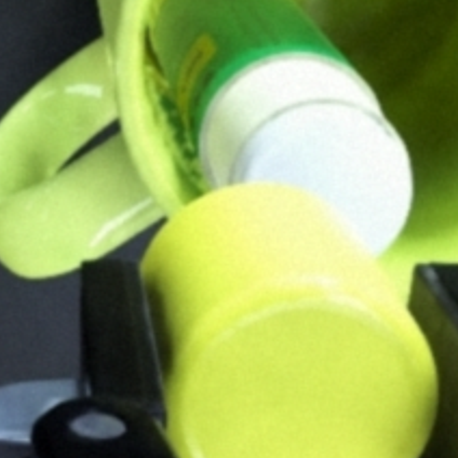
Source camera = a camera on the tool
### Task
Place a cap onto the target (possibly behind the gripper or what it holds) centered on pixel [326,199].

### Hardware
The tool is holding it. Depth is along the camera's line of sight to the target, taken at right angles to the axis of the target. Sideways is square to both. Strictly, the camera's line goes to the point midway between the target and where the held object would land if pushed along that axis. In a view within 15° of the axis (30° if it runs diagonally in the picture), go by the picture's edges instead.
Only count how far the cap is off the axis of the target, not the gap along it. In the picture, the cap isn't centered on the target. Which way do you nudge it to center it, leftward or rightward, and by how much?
Rightward, 14 mm

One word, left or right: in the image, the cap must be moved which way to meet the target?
right

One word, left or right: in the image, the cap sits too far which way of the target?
left
